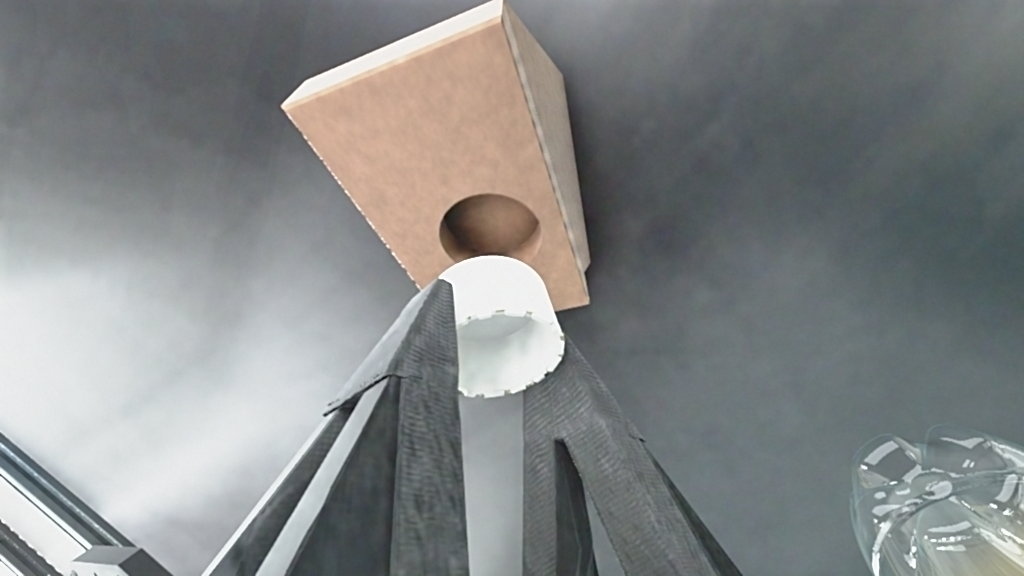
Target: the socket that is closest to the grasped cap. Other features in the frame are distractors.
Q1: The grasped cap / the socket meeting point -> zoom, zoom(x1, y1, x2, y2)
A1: zoom(370, 140, 630, 400)
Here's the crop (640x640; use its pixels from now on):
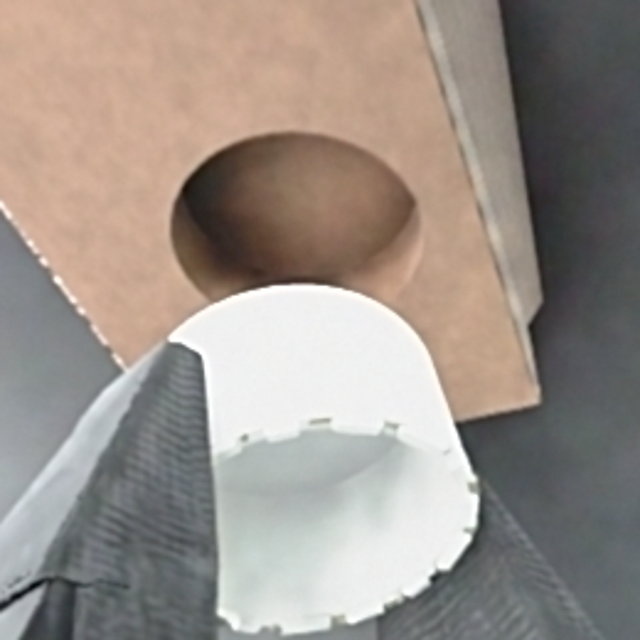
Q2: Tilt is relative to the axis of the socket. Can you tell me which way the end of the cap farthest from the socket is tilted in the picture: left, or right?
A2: Right
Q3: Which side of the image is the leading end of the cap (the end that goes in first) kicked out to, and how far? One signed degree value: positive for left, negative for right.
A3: 10°
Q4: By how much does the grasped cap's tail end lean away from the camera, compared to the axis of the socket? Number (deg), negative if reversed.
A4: -4
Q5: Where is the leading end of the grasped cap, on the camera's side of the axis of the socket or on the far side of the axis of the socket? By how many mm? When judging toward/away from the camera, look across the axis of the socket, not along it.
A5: 1.9 mm to the camera's side
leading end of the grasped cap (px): (286, 395)
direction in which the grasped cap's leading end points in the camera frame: [-0.17, -0.68, 0.71]
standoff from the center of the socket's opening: 27.2 mm
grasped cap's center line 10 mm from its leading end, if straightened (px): (282, 473)
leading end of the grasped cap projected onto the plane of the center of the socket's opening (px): (296, 227)
